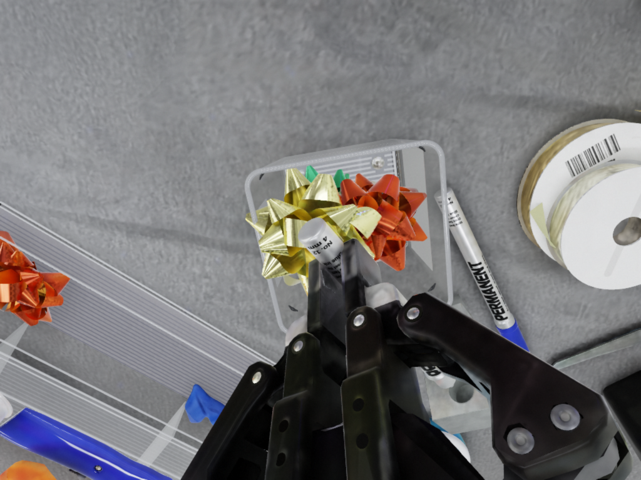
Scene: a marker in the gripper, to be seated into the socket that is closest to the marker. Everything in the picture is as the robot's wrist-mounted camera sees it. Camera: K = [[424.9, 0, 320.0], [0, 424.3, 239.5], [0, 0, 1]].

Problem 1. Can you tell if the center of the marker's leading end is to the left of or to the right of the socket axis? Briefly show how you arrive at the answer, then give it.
Leading end at (452, 385), socket at (461, 390)
Gap along the axis ≈ 4.5 mm
Pushed straight in, it lands at (454, 388)
Its miss has a component of 5.6 px to the left
Scale that way ≈ 1.75 px/mm
Offset = 5.6 / 1.75 = 3.2 mm
=> Left
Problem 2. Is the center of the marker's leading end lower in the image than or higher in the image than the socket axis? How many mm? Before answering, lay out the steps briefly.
Leading end at (452, 385), socket at (461, 390)
Gap along the axis ≈ 4.5 mm
Pushed straight in, it lands at (454, 388)
Its miss has a component of 3.3 px toward the top of the picture
Scale that way ≈ 1.78 px/mm
Offset = 3.3 / 1.78 = 1.9 mm
=> Higher, 1.9 mm
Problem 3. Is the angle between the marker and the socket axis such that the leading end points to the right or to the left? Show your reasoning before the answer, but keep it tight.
Leading end at (452, 385)
50 mm back along its center line: (411, 340)
If it were straight, that would be at (415, 351)
The difference has a component of 2.7 px to the left
At about 1.94 px/mm, that's 2.7 / 1.94 = 1.4 mm
Its rear end leans asin(1.4 / 50) = 2° that way, so its leading end points to the right
=> Right
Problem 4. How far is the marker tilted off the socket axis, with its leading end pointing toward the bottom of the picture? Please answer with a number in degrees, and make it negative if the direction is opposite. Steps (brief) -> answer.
Leading end at (452, 385)
50 mm back along its center line: (411, 340)
If it were straight, that would be at (415, 351)
The difference has a component of 12.0 px toward the top of the picture
At about 1.88 px/mm, that's 12.0 / 1.88 = 6.4 mm
Its rear end leans asin(6.4 / 50) = 7° that way, so its leading end points toward the bottom of the picture
=> 7
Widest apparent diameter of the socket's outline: 26 px
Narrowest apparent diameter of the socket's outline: 25 px
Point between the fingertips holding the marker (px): (344, 264)
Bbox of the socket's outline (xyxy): [448, 377, 473, 403]
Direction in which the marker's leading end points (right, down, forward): [0.57, 0.63, 0.53]
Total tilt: 7 degrees
